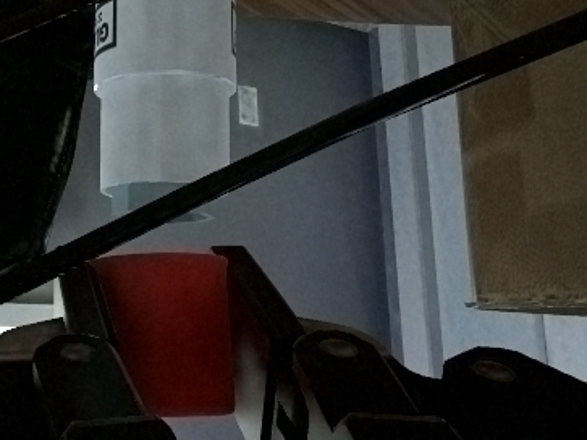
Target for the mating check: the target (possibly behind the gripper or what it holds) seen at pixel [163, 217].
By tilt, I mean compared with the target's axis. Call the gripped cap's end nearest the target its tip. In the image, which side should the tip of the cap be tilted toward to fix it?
Right
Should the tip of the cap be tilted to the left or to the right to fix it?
The tip should be tilted to the right.
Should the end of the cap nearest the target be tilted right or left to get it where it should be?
right
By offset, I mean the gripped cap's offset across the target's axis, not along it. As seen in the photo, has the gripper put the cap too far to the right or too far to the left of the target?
It has put it too far to the left.
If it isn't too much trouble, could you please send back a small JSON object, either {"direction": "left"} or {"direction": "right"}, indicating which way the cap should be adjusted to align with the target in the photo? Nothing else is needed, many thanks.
{"direction": "right"}
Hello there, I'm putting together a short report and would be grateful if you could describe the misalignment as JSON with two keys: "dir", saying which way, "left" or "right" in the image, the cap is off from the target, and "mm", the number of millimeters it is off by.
{"dir": "left", "mm": 2}
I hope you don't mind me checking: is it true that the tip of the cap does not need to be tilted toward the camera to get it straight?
No
